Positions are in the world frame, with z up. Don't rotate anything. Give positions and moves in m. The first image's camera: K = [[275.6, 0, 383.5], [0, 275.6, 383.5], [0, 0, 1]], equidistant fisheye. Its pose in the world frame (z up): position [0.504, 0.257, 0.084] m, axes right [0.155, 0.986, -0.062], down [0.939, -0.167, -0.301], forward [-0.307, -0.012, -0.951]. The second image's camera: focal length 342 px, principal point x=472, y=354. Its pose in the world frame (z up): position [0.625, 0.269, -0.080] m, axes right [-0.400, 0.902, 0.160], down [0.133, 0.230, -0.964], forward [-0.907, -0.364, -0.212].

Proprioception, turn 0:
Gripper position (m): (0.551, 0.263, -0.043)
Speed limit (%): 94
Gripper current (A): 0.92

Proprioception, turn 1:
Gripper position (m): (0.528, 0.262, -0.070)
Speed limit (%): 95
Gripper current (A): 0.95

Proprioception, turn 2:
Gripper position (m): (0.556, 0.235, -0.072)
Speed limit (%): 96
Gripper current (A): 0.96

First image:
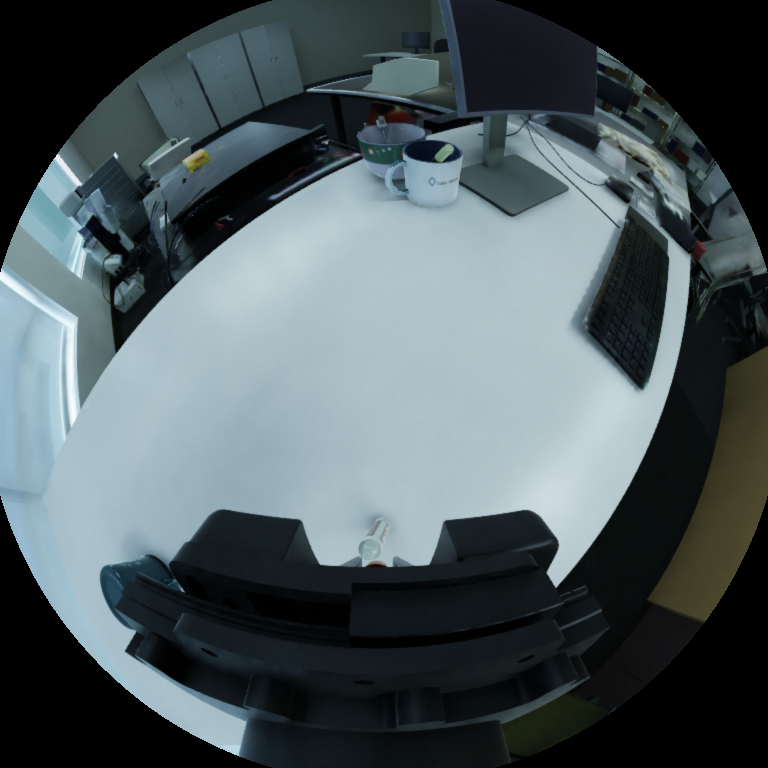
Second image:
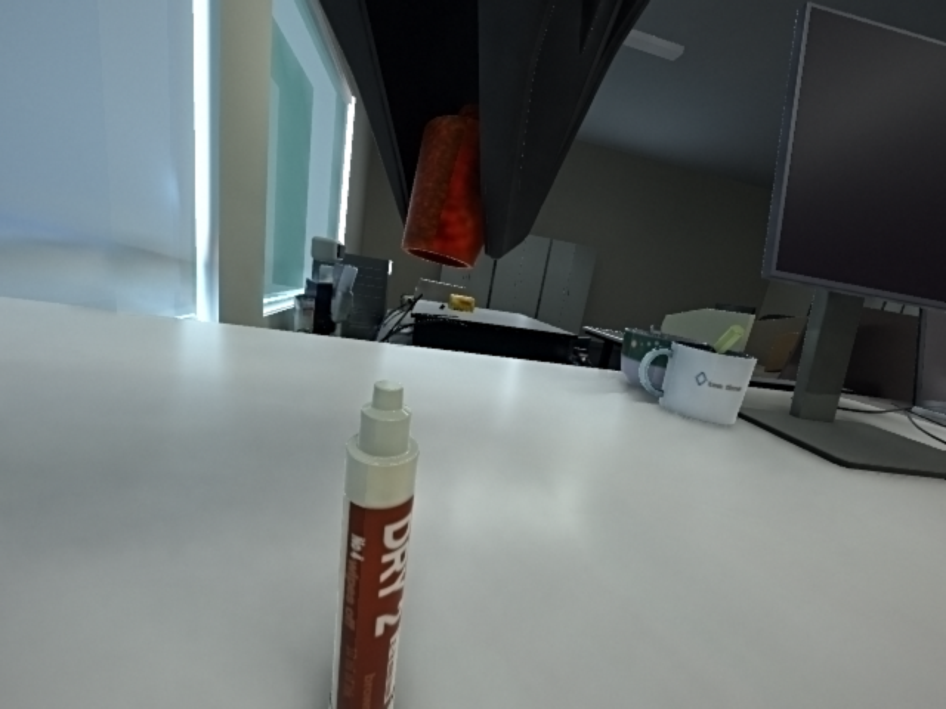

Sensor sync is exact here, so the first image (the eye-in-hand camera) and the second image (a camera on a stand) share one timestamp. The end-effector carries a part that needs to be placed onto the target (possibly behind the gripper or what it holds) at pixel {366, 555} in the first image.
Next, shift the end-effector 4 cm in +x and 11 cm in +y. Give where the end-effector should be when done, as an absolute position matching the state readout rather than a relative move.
(0.596, 0.345, -0.072)
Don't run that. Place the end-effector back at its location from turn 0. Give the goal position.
(0.551, 0.263, -0.043)
